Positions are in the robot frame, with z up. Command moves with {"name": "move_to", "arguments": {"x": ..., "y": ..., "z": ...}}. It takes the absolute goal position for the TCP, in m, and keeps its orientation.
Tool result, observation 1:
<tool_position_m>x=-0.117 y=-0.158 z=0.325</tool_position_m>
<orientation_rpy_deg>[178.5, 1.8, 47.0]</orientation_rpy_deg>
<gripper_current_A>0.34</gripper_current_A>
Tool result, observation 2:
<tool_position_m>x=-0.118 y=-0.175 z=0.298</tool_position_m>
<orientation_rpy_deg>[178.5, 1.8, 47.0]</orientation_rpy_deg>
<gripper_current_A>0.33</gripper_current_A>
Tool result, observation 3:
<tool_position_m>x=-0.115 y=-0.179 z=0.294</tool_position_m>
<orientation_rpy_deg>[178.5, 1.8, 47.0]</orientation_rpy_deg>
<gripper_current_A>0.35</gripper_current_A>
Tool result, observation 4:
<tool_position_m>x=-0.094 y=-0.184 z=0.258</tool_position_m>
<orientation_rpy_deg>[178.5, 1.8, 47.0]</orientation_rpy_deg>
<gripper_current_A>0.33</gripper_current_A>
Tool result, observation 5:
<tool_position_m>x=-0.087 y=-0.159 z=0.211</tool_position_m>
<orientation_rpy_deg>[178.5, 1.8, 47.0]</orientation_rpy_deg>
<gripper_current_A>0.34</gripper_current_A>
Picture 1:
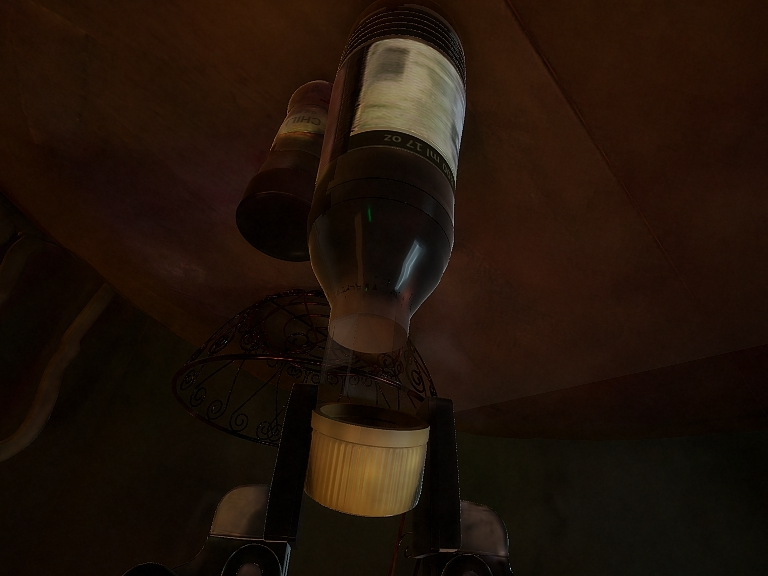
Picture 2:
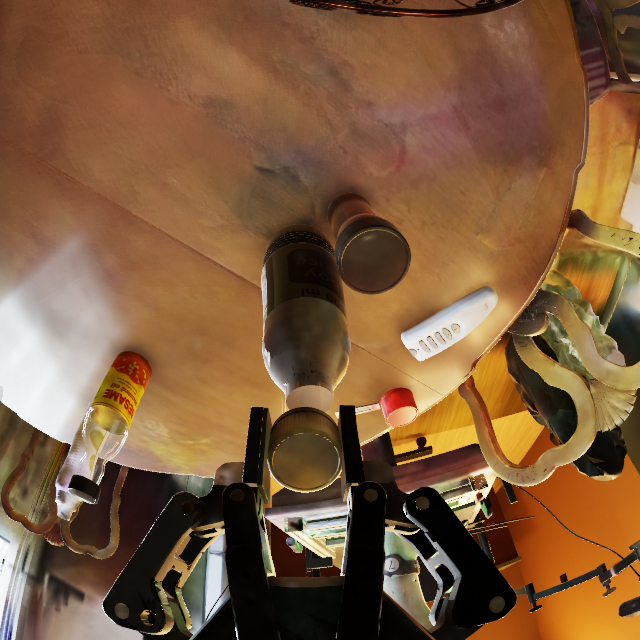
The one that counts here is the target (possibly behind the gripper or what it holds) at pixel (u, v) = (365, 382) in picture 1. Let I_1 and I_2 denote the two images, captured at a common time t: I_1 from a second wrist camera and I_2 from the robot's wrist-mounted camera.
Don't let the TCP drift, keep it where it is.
{"name": "move_to", "arguments": {"x": -0.087, "y": -0.159, "z": 0.211}}
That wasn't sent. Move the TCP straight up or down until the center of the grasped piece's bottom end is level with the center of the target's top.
{"name": "move_to", "arguments": {"x": -0.087, "y": -0.159, "z": 0.202}}
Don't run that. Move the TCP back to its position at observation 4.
{"name": "move_to", "arguments": {"x": -0.094, "y": -0.184, "z": 0.258}}
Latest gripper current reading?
0.34 A
